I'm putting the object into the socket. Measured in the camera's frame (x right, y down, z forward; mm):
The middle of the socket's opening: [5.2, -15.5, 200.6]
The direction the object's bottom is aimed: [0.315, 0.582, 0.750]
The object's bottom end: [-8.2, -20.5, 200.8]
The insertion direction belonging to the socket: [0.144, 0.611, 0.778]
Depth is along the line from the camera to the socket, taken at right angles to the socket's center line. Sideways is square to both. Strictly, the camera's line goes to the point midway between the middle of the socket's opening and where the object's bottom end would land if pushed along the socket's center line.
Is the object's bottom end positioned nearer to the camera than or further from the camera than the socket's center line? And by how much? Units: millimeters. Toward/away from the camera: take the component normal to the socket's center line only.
6.1 mm further

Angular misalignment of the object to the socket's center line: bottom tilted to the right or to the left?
Right

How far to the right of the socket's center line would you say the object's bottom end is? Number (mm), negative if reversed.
-12.1
